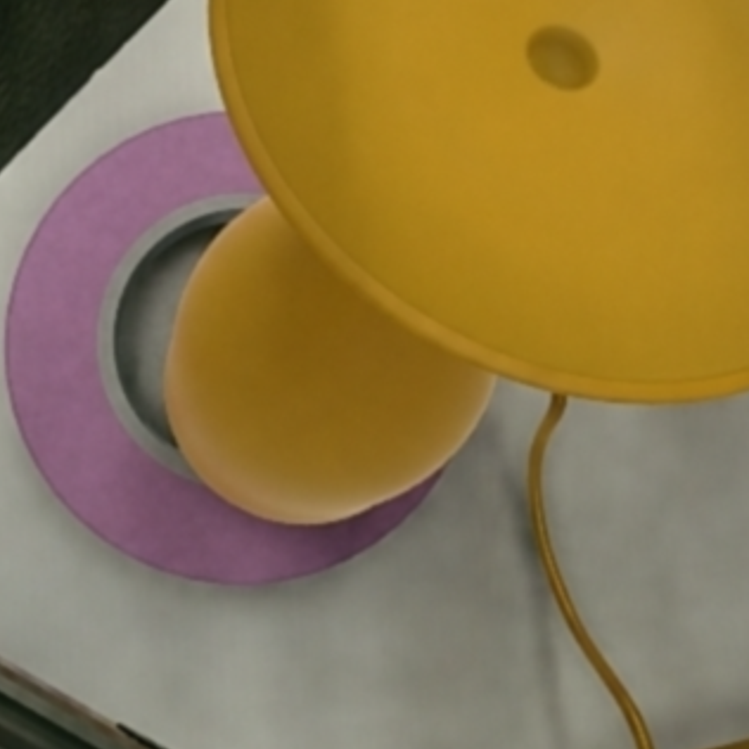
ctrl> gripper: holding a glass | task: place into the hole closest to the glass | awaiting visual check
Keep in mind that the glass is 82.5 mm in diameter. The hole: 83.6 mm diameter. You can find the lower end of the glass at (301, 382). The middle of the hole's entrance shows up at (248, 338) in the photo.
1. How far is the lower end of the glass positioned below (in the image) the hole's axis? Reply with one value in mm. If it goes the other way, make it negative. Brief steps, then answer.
Bottom at (301, 382), hole at (248, 338)
Gap along the axis ≈ 8.6 mm
Pushed straight in, it lands at (297, 382)
Its miss has a component of 44.1 px down in the image
Scale that way ≈ 3.19 px/mm
Offset = 44.1 / 3.19 = 13.8 mm
=> 13.8
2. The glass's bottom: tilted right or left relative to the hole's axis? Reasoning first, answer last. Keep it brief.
Bottom at (301, 382)
50 mm back along its center line: (337, 338)
If it were straight, that would be at (330, 378)
The difference has a component of 8.1 px right
At about 4.12 px/mm, that's 8.1 / 4.12 = 2.0 mm
Its tail end leans asin(2.0 / 50) = 2° that way, so its bottom points left
=> left
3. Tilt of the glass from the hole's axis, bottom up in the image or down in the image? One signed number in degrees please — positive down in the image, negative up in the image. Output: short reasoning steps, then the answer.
Bottom at (301, 382)
50 mm back along its center line: (337, 338)
If it were straight, that would be at (330, 378)
The difference has a component of 40.3 px up in the image
At about 4.18 px/mm, that's 40.3 / 4.18 = 9.6 mm
Its tail end leans asin(9.6 / 50) = 11° that way, so its bottom points down in the image
=> 11
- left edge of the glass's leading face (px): (163, 380)
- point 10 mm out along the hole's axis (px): (250, 335)
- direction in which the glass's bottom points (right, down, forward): [-0.13, 0.32, 0.94]
